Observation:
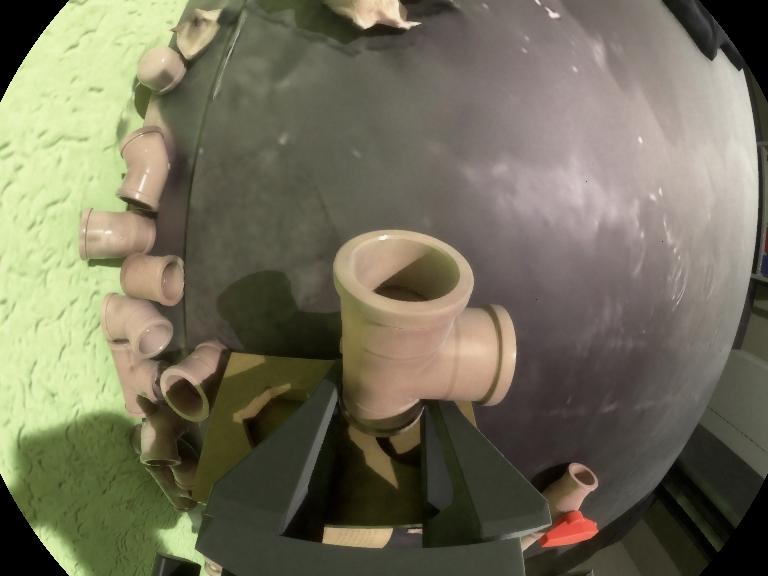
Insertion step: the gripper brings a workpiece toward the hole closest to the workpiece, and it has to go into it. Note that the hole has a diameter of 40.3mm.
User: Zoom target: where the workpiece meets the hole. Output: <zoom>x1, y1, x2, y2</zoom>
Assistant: <zoom>220, 220, 510, 510</zoom>
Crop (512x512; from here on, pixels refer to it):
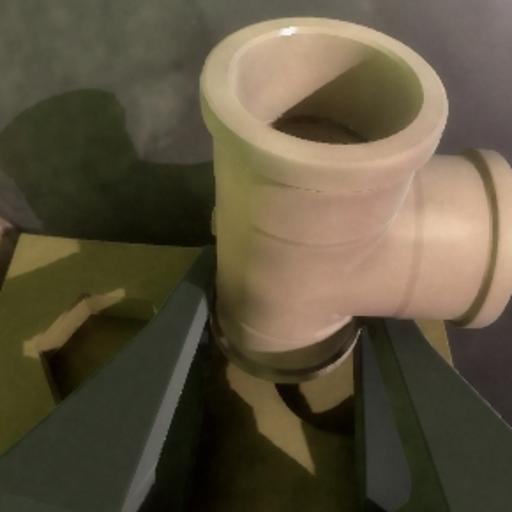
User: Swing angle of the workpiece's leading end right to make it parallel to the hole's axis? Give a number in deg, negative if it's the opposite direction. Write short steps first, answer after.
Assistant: Leading end at (285, 316)
50 mm back along its center line: (311, 168)
If it were straight, that would be at (310, 169)
The difference has a component of 0.8 px right
At about 6.15 px/mm, that's 0.8 / 6.15 = 0.1 mm
Its rear end leans asin(0.1 / 50) = 0° that way
Answer: 0
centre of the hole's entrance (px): (348, 362)
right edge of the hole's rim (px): (422, 381)
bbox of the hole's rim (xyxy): [270, 297, 423, 435]
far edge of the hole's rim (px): (365, 300)
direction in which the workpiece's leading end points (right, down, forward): [-0.09, 0.76, 0.64]
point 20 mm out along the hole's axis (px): (364, 329)
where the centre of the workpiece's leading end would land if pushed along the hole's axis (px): (279, 344)
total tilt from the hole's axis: 0°
